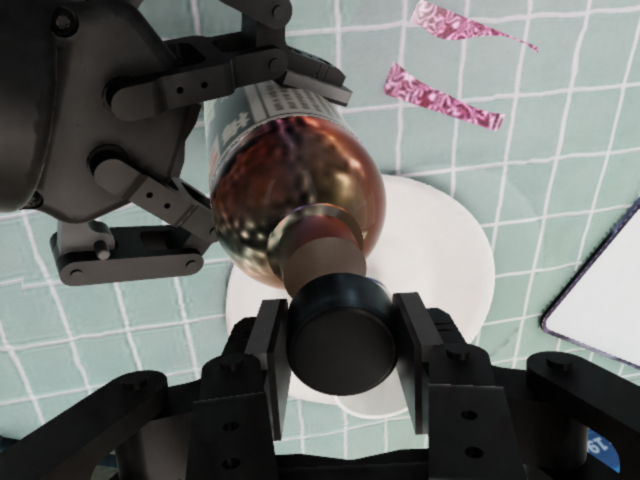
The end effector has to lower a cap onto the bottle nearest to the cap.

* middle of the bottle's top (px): (325, 274)
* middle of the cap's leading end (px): (340, 318)
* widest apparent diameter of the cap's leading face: 107 px
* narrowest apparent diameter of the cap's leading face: 89 px
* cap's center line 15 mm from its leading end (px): (343, 350)
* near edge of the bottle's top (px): (312, 240)
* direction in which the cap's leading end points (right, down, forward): [-0.01, -0.43, 0.90]
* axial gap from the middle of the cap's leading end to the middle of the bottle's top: 10.1 mm
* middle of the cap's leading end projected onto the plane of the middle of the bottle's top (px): (332, 298)
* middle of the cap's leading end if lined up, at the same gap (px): (333, 294)

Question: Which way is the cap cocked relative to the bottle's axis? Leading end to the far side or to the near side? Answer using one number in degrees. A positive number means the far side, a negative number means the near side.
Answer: 7

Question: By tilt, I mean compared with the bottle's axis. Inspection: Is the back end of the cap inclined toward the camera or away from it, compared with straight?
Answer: The back end is inclined 7° toward the camera.

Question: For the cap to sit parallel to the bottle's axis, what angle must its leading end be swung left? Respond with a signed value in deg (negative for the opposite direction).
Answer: 9

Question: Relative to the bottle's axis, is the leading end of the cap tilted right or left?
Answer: right

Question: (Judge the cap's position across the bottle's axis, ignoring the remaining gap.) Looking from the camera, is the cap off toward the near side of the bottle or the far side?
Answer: Far side

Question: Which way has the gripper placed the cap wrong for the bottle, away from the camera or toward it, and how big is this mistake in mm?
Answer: Away from the camera, 9.3 mm.
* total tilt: 12°
